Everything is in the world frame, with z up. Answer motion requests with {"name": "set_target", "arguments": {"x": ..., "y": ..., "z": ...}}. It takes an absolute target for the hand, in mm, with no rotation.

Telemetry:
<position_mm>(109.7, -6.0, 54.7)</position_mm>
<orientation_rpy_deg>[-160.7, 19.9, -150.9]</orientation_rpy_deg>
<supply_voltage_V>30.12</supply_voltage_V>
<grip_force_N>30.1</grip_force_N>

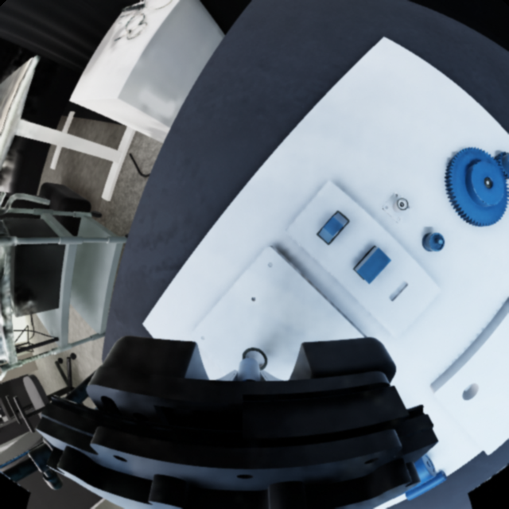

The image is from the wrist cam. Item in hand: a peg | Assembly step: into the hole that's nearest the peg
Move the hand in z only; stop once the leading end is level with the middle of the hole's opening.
{"name": "set_target", "arguments": {"x": 109.7, "y": -6.0, "z": 40.6}}
